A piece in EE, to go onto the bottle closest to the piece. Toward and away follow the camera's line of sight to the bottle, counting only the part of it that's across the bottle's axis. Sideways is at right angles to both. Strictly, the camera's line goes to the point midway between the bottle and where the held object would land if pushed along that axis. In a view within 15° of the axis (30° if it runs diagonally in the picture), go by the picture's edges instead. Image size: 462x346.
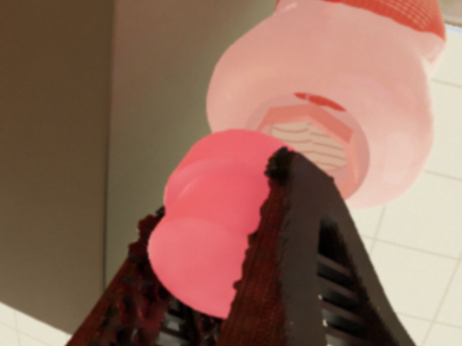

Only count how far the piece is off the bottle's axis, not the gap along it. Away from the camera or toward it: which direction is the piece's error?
Away from the camera.

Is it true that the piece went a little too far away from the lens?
Yes

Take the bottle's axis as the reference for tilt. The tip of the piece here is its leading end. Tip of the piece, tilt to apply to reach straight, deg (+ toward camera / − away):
-5°

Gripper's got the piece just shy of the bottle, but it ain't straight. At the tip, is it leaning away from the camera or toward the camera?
Toward

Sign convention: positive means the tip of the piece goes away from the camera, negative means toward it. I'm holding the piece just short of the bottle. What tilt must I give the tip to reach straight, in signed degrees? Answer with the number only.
5

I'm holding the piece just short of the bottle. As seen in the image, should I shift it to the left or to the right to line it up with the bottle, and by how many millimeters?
To the right, 6.5 mm

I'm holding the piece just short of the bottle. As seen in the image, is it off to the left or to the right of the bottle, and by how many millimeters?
To the left, 6.5 mm
